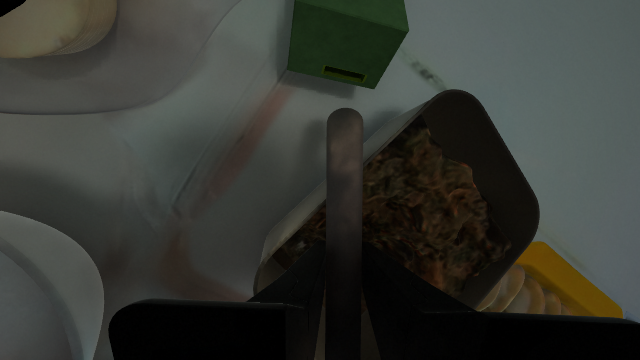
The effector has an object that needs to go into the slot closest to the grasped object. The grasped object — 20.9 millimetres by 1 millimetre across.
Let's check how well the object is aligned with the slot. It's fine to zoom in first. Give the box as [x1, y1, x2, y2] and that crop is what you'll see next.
[250, 10, 460, 220]
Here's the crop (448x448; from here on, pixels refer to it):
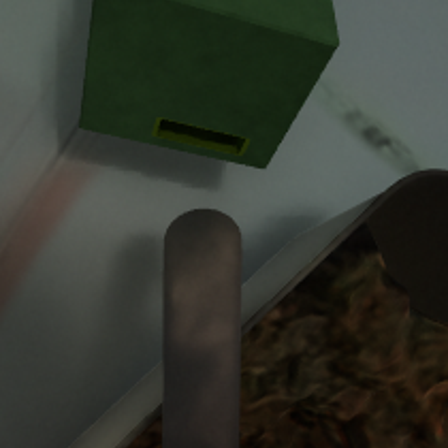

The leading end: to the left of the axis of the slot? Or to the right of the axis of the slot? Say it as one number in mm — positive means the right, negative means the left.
0

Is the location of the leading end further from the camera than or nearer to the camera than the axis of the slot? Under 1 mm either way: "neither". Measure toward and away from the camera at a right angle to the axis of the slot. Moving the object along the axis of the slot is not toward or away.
Further

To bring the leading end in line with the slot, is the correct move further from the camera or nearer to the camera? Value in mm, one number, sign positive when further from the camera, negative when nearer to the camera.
-2

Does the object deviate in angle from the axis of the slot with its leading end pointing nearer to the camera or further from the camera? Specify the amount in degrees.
Nearer, 1°

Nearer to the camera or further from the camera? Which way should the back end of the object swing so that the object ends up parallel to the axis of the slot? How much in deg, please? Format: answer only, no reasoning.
Nearer, 1°

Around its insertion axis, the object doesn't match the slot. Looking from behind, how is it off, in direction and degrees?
Counter-clockwise by 19°

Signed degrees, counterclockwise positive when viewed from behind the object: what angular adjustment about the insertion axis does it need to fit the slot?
-19

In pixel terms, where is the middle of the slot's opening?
(201, 137)

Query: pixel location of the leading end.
(202, 209)

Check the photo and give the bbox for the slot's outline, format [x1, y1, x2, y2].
[156, 118, 246, 154]

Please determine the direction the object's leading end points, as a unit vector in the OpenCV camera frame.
[0.05, -0.92, 0.38]

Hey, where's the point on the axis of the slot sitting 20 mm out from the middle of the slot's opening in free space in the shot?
(201, 189)

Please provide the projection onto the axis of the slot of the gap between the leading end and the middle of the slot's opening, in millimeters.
25 mm

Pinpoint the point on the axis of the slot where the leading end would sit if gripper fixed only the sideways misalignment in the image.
(201, 203)

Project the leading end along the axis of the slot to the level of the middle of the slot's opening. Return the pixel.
(202, 144)
